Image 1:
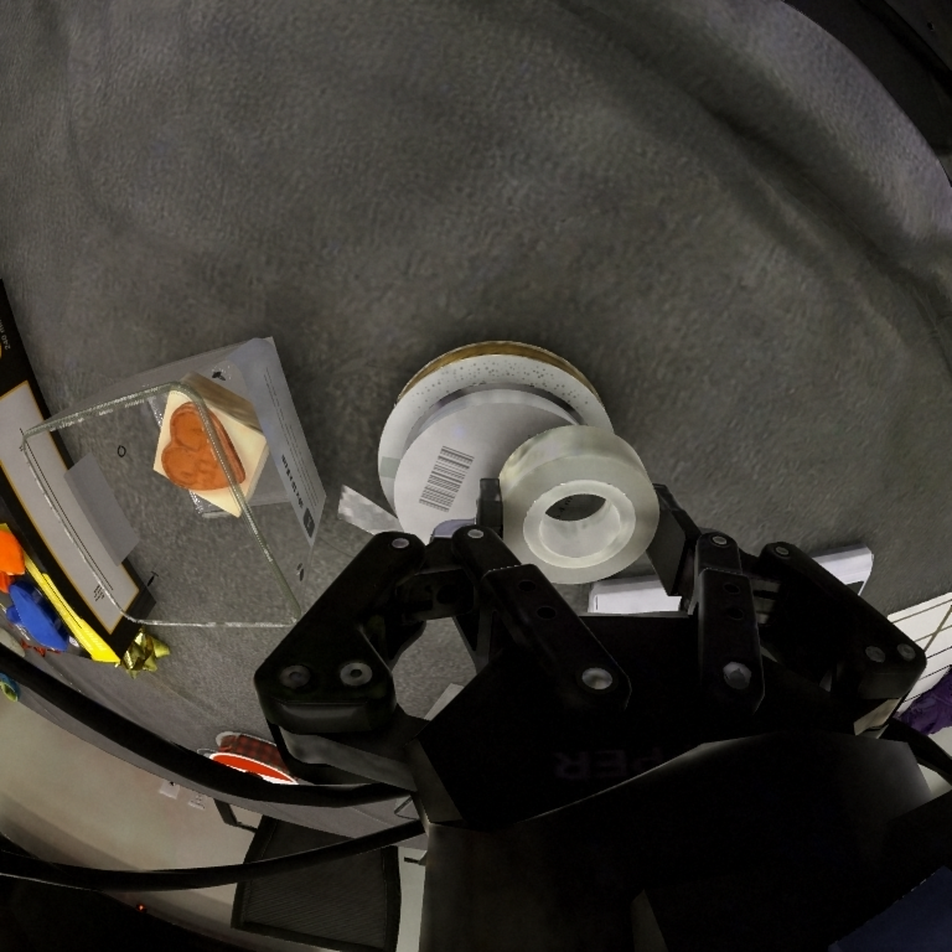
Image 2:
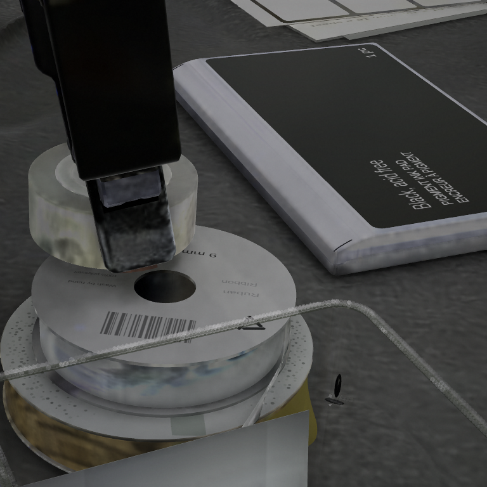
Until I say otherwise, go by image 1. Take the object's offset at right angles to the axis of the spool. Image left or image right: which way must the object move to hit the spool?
Image left
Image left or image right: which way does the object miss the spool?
Image right
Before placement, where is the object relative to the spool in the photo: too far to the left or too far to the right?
It's too far to the right.
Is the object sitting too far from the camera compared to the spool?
No
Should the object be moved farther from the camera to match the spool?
Yes
